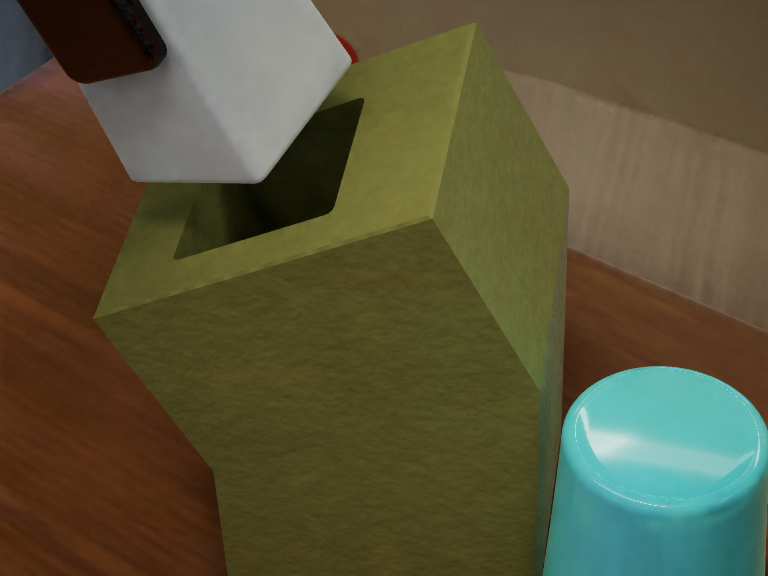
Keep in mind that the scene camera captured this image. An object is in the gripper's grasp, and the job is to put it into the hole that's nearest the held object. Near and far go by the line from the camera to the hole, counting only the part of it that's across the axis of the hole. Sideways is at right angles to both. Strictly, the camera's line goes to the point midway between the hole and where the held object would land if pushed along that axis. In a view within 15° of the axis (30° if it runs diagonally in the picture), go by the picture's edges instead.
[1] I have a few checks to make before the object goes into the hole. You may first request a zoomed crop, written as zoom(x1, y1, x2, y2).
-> zoom(80, 0, 480, 400)
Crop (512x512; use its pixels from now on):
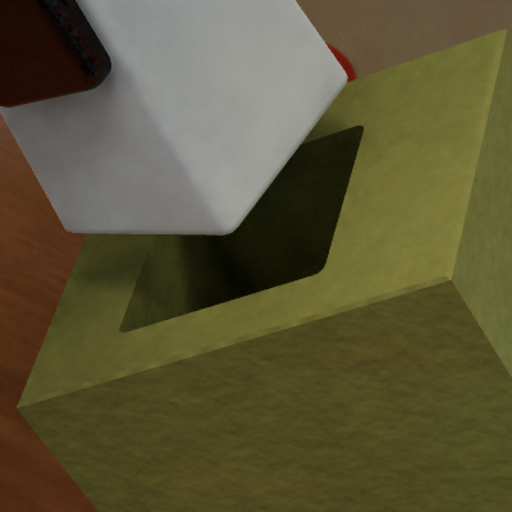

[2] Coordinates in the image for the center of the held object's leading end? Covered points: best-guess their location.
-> (209, 158)

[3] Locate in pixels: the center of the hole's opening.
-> (243, 227)

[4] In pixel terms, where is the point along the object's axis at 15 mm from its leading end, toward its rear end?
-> (160, 80)

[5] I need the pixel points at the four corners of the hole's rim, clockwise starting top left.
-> (171, 187), (365, 122), (323, 272), (116, 335)

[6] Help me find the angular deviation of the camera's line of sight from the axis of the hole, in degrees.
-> 62

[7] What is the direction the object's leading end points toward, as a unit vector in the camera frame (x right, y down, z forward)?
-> [0.43, 0.71, 0.56]

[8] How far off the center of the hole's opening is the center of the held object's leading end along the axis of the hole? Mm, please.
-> 12.9 mm

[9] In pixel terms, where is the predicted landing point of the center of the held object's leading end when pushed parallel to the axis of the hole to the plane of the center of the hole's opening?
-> (251, 220)

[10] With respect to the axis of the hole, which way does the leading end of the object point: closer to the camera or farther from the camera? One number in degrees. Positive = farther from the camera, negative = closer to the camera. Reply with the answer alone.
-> +1

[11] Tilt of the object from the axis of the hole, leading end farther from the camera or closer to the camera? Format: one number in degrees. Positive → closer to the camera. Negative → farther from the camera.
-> -1

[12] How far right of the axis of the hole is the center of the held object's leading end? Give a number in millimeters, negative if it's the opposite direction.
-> +1.6

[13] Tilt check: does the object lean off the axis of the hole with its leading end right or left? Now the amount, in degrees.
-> 2 degrees left

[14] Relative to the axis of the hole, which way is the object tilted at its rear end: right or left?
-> right

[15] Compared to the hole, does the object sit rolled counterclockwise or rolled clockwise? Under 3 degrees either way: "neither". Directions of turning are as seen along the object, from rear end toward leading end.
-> clockwise

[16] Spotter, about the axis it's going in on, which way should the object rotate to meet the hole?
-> Counterclockwise

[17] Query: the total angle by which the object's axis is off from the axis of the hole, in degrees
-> 2
